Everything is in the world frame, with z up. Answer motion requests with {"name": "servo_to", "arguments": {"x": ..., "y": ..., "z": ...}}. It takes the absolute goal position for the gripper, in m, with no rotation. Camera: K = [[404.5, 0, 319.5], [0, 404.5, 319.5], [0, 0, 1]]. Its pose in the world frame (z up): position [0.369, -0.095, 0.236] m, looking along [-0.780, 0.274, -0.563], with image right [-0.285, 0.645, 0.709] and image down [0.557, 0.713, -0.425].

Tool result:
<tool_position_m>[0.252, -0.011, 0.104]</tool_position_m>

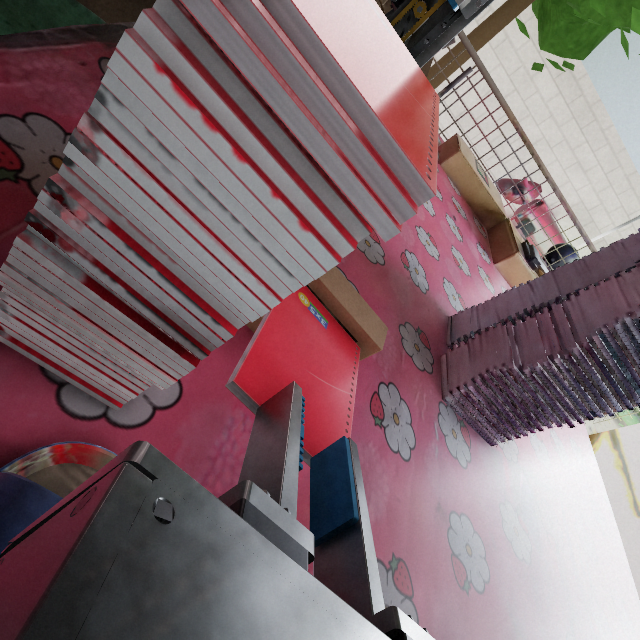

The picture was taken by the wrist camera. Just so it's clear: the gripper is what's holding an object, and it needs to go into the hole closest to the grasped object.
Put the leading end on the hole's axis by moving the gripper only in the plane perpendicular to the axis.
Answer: {"name": "servo_to", "arguments": {"x": 0.252, "y": -0.018, "z": 0.102}}
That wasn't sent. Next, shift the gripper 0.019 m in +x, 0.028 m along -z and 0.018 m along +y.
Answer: {"name": "servo_to", "arguments": {"x": 0.271, "y": 0.007, "z": 0.076}}
